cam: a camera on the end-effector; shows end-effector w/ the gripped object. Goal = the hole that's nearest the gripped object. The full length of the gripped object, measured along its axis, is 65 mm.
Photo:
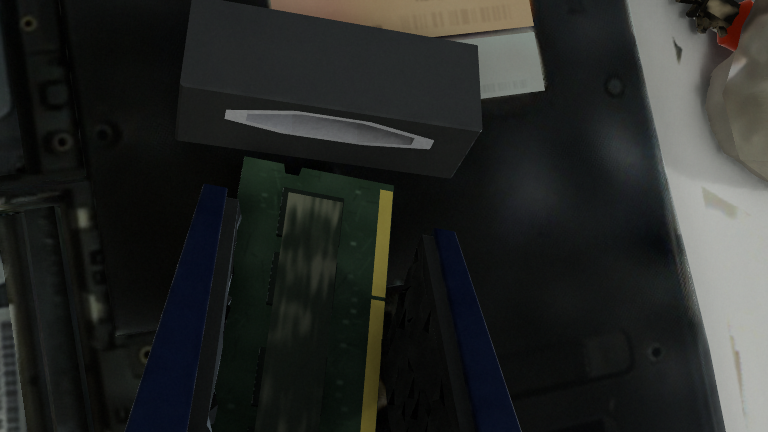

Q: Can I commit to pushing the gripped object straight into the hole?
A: No. Swing the gripped object's back end 4 deg right, pivoting on its leading end. Shift the gripped object 2 mm right and 2 mm toward the camera. Then slide it straight in.
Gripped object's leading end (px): (319, 172)
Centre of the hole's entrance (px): (331, 128)
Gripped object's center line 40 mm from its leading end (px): (295, 372)
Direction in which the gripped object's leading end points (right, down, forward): [0.07, -0.86, 0.50]
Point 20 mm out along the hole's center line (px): (328, 219)
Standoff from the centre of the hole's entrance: 9 mm
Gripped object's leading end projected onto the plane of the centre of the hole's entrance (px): (321, 133)
